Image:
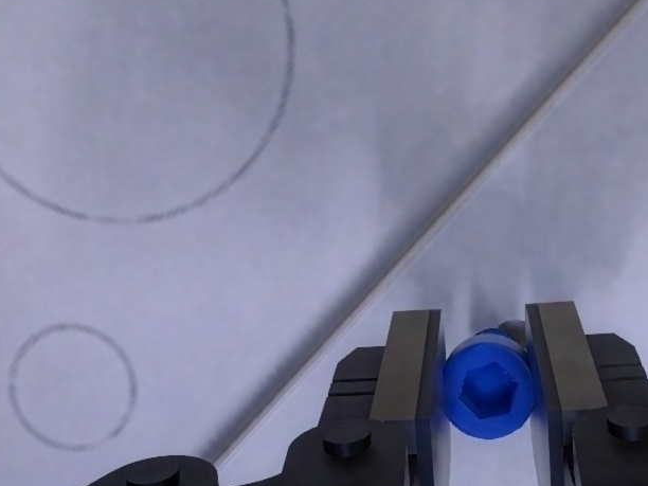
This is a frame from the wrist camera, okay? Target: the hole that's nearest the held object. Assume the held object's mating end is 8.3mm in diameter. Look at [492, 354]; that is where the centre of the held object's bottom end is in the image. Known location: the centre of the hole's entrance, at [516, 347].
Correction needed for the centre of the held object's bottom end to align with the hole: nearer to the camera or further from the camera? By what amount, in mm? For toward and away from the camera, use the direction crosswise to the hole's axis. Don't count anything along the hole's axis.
0.3 mm further
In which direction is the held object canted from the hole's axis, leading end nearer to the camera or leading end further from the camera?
further
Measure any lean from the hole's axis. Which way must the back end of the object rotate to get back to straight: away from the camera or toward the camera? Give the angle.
Away from the camera, 6.5°
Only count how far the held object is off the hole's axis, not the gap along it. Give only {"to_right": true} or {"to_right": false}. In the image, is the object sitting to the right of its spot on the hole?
{"to_right": false}
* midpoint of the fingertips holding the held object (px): [487, 392]
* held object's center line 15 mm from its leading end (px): [489, 372]
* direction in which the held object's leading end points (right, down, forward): [0.05, 0.03, 1.00]
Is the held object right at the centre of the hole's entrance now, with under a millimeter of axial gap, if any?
no
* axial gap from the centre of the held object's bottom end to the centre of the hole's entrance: 5.6 mm
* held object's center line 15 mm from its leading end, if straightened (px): [489, 384]
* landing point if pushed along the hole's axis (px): [493, 344]
